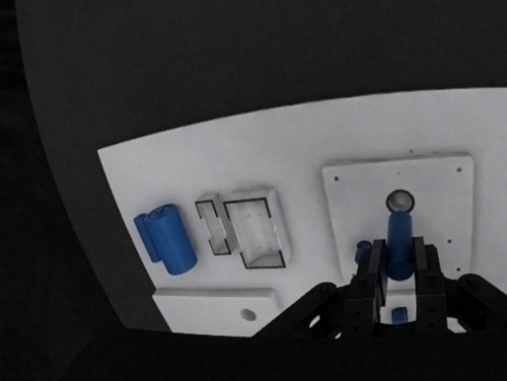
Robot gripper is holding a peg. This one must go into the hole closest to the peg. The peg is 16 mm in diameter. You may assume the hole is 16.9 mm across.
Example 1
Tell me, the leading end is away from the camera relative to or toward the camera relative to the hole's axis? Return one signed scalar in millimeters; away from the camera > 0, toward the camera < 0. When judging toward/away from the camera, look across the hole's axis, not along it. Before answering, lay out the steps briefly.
Leading end at (400, 220), hole at (400, 202)
Gap along the axis ≈ 36.4 mm
Pushed straight in, it lands at (400, 196)
Its miss has a component of 6.2 px toward the camera
Scale that way ≈ 1.2 px/mm
Offset = 6.2 / 1.2 = 5.2 mm
Answer: -5.2
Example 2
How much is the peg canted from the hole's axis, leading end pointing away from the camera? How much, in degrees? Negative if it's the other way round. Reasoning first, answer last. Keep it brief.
Leading end at (400, 220)
30 mm back along its center line: (399, 248)
If it were straight, that would be at (400, 245)
The difference has a component of 3.2 px away from the camera
At about 1.41 px/mm, that's 3.2 / 1.41 = 2.3 mm
Its tail end leans asin(2.3 / 30) = 4° that way, so its leading end points toward the camera
Answer: -4
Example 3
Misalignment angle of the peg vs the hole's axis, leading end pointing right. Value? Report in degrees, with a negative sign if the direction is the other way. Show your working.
Leading end at (400, 220)
30 mm back along its center line: (399, 248)
If it were straight, that would be at (400, 245)
The difference has a component of 0.2 px left
At about 1.7 px/mm, that's 0.2 / 1.7 = 0.1 mm
Its tail end leans asin(0.1 / 30) = 0° that way
Answer: 0
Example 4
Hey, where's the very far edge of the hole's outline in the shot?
(400, 212)
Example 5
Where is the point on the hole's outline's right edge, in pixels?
(411, 202)
